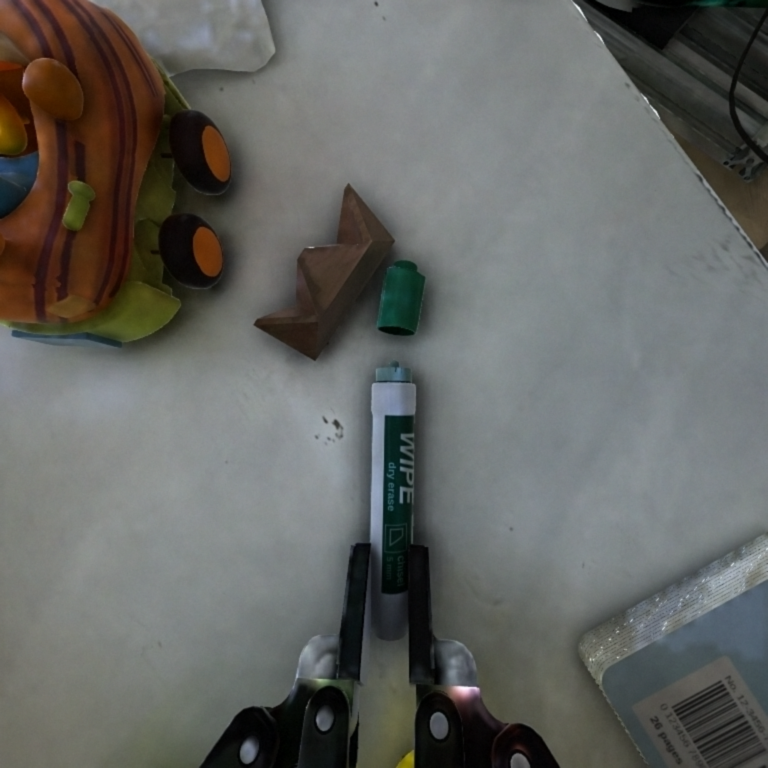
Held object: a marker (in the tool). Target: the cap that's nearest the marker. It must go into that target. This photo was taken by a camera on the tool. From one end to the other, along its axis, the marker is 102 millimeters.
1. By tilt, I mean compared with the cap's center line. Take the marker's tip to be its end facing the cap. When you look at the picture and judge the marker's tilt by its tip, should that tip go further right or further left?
The tip should go further right.
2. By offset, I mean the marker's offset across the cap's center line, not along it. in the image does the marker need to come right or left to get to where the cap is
left
